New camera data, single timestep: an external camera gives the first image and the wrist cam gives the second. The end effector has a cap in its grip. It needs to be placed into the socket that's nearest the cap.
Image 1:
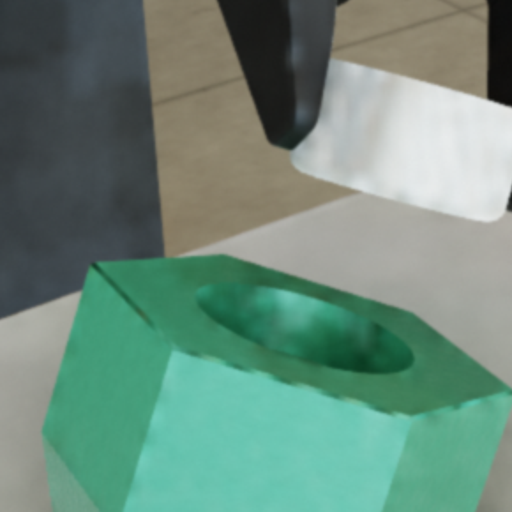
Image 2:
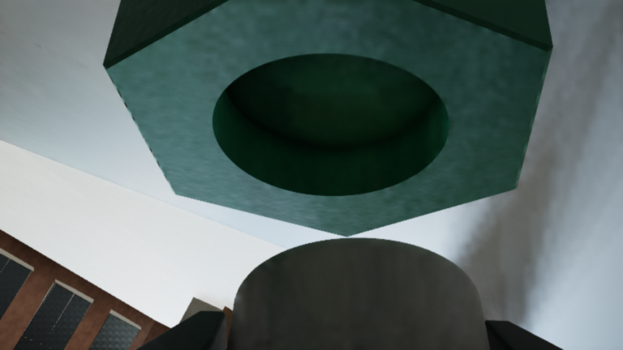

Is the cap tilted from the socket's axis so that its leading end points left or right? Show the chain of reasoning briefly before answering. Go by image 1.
Leading end at (395, 196)
10 mm back along its center line: (411, 139)
If it were straight, that would be at (414, 141)
The difference has a component of 3.1 px left
At about 5.94 px/mm, that's 3.1 / 5.94 = 0.5 mm
Its tail end leans asin(0.5 / 10) = 3° that way, so its leading end points right
Answer: Right
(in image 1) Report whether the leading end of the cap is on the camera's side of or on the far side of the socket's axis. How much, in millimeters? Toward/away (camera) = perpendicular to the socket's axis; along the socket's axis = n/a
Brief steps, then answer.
Image 1: leading end at (395, 196), socket at (308, 327)
Image 2: leading end at (356, 302), socket at (330, 135)
Let g be the gap along the axis, d the offset away from image 1's camera, and s the offset to the right in image 1
s ≈ 7.4 mm
In image 1 it looks 25.5 mm out along the axis: 0.96 g + 0.26 d = 25.5
In image 2 it looks 25.9 mm out along the axis: 0.81 g - 0.53 d + 0.25 s = 25.9
Solving: g = 27.5 mm, d = -3.4 mm
Answer: Camera's side, 3.4 mm
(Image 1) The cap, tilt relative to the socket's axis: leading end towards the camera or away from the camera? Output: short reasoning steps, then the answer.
Leading end at (395, 196)
10 mm back along its center line: (411, 139)
If it were straight, that would be at (414, 141)
The difference has a component of 1.3 px away from the camera
At about 0.86 px/mm, that's 1.3 / 0.86 = 1.5 mm
Its tail end leans asin(1.5 / 10) = 9° that way, so its leading end points towards the camera
Answer: Towards
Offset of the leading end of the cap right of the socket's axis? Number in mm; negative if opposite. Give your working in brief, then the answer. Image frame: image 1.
Leading end at (395, 196), socket at (308, 327)
Gap along the axis ≈ 27.4 mm
Pushed straight in, it lands at (347, 345)
Its miss has a component of 43.1 px right
Scale that way ≈ 5.8 px/mm
Offset = 43.1 / 5.8 = 7.4 mm
Answer: 7.4
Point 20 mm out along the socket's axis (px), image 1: (342, 220)
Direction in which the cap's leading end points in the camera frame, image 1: [-0.26, 0.96, 0.05]
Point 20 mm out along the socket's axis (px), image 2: (325, 240)
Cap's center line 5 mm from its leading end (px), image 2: (356, 330)
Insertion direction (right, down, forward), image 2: [0.05, -0.84, 0.53]
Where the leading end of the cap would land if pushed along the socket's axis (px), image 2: (359, 157)
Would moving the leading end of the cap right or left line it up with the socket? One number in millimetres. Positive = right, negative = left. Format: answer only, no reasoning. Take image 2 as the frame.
-5.1
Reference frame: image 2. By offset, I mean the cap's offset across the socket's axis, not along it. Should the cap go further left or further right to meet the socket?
left
